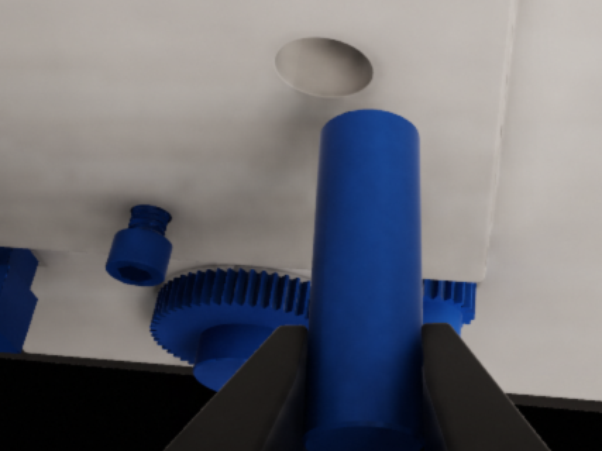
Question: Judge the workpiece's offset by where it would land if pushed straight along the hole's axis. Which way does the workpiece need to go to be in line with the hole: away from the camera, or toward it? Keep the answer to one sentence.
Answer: It needs to go away from the camera.
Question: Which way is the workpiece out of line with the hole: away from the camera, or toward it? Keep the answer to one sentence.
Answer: It is out of line toward the camera.
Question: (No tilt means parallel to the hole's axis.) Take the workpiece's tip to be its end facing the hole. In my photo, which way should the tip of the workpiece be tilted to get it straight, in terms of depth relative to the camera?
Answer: Toward the camera
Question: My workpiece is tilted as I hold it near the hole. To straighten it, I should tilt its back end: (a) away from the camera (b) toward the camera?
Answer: a
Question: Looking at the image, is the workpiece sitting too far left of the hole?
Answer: No
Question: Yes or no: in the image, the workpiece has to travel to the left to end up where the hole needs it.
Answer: Yes
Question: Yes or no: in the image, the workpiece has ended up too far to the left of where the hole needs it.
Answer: No
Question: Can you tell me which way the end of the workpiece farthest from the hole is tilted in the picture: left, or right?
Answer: Right
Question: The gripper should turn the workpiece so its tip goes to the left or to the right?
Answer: So the tip goes to the right.
